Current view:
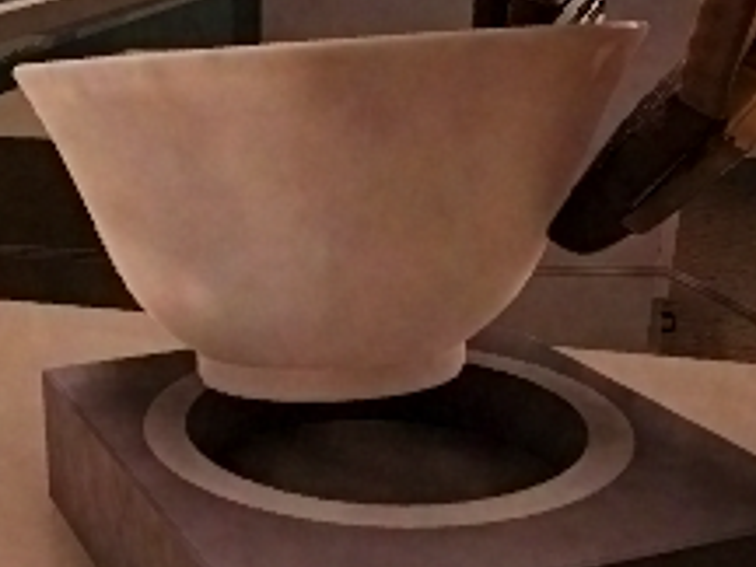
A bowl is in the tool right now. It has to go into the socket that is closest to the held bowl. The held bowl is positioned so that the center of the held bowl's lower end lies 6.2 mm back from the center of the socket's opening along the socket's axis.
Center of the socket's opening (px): (382, 419)
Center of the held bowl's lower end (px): (330, 371)
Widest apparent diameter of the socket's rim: 404 px
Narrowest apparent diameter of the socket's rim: 151 px
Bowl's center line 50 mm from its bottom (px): (323, 135)
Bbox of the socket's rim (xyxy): [185, 354, 589, 505]
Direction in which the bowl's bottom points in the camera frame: [0.07, 0.95, 0.29]
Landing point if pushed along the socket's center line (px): (329, 398)
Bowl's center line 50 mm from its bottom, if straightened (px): (337, 138)
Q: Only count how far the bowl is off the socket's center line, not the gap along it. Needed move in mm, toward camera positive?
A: 11.6 mm
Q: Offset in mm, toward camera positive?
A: -11.6 mm
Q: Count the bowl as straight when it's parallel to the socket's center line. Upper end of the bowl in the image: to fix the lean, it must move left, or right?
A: right
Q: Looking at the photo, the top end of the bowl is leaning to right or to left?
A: left
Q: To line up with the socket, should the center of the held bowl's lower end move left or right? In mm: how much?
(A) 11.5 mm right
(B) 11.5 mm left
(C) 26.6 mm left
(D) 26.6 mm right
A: A
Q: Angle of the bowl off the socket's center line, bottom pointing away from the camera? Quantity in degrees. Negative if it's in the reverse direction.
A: -7.9
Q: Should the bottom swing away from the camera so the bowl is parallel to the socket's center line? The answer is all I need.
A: Yes
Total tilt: 8.6°
